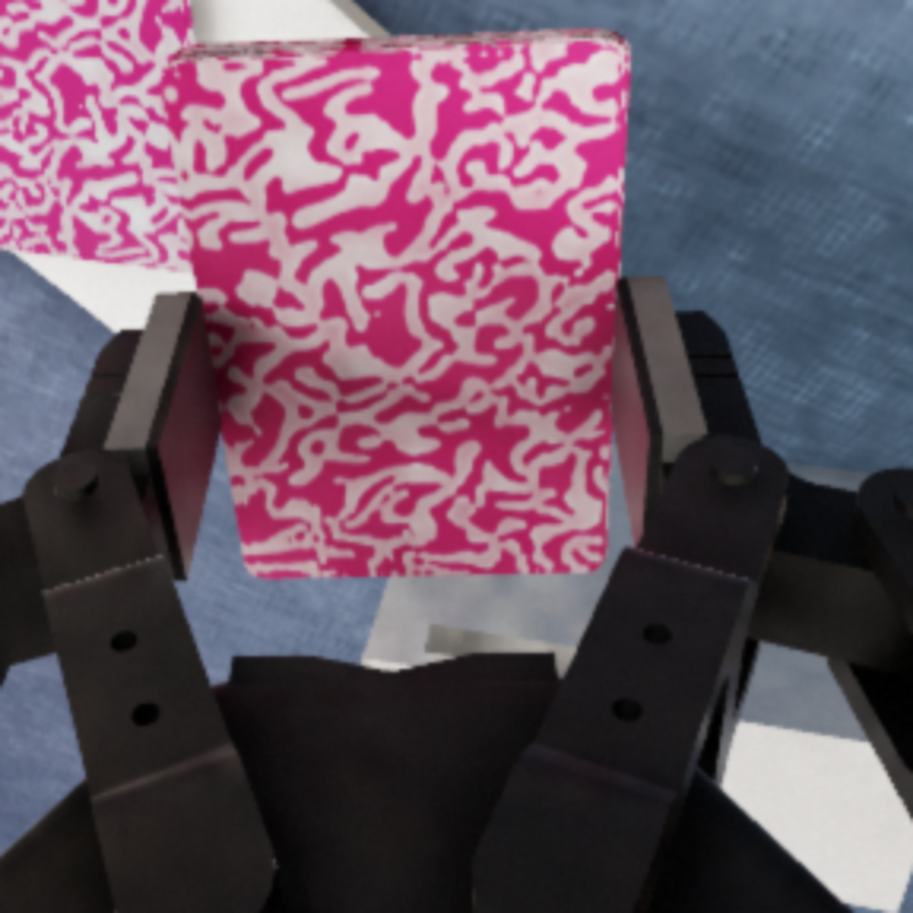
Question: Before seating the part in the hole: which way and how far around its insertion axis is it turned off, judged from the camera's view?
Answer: counterclockwise 12°

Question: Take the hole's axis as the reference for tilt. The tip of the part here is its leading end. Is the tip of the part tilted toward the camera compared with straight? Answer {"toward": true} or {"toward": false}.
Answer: {"toward": true}

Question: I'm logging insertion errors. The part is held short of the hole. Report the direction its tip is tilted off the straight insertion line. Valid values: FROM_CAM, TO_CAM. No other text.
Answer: TO_CAM

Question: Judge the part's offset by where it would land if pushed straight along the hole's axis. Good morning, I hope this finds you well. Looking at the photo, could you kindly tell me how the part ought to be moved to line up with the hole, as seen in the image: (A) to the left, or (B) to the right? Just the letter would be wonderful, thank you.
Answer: B

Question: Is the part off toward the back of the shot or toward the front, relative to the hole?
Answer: Toward the front
